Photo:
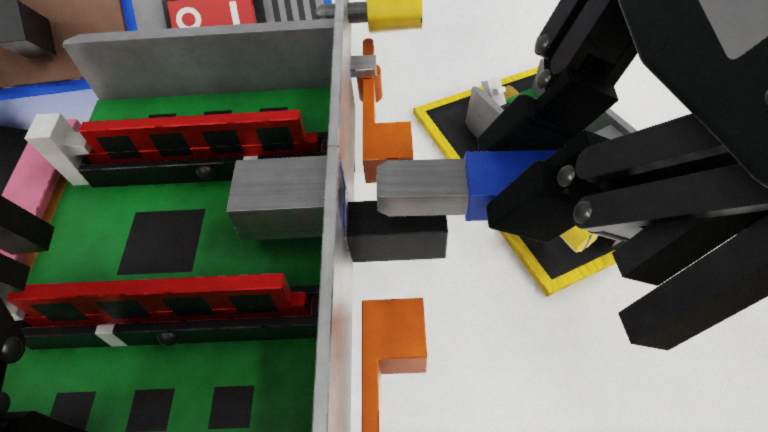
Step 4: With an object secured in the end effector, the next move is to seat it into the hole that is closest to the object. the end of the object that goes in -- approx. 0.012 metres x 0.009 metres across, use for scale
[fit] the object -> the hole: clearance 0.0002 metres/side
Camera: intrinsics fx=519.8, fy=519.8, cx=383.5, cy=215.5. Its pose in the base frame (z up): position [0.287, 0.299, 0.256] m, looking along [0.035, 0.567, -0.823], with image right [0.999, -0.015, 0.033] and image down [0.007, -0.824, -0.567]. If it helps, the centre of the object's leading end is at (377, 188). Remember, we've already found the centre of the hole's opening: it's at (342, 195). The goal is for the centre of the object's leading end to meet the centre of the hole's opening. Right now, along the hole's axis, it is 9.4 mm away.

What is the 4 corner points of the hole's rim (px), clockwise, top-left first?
(340, 163), (345, 187), (343, 226), (338, 203)
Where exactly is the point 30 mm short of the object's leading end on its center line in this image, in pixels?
(492, 186)
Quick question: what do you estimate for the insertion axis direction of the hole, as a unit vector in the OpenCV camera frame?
[-1.00, 0.04, 0.04]
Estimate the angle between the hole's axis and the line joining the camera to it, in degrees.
83°
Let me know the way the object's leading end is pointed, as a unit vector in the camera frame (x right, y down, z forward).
[-1.00, 0.02, 0.03]
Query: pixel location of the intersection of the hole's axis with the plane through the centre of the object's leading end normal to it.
(377, 193)
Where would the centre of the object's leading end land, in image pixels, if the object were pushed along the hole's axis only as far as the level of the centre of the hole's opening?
(341, 190)
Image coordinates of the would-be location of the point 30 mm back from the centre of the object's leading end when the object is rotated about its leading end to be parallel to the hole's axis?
(492, 183)
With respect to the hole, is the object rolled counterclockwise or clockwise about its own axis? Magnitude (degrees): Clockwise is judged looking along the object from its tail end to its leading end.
counterclockwise, 2°
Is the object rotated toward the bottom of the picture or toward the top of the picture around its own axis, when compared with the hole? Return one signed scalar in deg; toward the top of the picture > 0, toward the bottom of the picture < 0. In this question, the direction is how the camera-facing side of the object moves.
-2
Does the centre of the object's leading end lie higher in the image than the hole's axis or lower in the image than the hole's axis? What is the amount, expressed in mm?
higher, 1.2 mm
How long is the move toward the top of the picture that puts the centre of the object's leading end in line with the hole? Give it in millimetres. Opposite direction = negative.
-1.2
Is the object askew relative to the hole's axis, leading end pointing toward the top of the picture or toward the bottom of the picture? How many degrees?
up, 1°
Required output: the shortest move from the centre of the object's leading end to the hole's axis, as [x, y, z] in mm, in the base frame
[0.2, 0.0, -2.0]
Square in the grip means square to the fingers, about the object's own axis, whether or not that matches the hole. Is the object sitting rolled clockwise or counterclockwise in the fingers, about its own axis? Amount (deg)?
clockwise, 1°
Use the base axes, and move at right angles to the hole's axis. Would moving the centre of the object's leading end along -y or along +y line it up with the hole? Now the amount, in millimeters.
0.0 mm
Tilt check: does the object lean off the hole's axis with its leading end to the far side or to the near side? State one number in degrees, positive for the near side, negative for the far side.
+1
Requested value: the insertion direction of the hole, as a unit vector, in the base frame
[-1.00, 0.00, -0.09]
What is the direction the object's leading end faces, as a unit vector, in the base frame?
[-1.00, 0.01, -0.07]
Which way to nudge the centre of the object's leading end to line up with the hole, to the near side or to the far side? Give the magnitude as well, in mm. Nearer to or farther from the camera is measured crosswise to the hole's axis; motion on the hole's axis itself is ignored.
Can't tell exactly from this view: probably between 2.0 mm to the near side and 8.0 mm to the far side. I'd look again from closer, or from another side.
